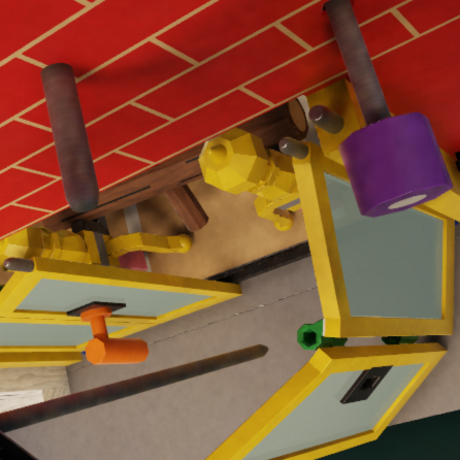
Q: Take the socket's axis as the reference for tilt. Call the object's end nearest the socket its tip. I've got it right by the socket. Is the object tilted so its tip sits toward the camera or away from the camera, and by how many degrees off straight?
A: Tip toward the camera, 3°

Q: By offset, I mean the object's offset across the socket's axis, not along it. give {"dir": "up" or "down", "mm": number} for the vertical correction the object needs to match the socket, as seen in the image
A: {"dir": "up", "mm": 3.9}

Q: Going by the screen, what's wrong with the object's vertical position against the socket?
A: It's low

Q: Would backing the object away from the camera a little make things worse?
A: Yes

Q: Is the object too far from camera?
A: Yes

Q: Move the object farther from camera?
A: No

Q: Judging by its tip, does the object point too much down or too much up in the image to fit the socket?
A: up

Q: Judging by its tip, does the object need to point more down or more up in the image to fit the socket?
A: down

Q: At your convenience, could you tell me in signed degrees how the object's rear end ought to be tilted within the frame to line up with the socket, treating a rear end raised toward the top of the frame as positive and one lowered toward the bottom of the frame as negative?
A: +8°
